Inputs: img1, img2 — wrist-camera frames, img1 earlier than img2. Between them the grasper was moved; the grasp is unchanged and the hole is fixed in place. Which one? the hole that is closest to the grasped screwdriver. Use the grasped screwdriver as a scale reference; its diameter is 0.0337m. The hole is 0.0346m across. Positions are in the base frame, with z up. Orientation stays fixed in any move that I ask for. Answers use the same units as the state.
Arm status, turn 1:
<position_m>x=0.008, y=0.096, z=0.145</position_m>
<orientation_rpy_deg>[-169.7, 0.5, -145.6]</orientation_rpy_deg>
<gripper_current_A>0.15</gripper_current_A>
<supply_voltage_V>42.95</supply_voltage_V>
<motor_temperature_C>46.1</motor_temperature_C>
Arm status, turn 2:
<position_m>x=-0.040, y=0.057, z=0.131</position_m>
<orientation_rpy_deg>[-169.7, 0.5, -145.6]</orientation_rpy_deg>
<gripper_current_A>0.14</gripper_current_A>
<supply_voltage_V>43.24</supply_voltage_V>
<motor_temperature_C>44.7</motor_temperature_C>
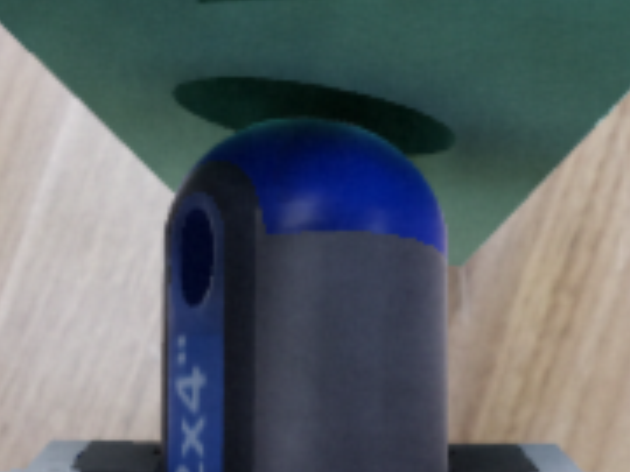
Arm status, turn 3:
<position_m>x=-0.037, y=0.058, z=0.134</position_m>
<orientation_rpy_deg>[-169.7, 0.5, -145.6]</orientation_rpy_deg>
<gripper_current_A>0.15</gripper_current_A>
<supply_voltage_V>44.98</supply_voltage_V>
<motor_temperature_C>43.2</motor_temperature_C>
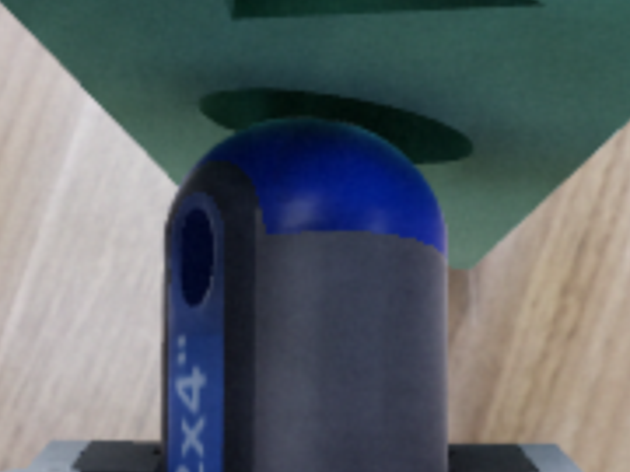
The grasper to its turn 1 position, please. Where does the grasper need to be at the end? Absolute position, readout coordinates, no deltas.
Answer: x=0.008, y=0.096, z=0.145
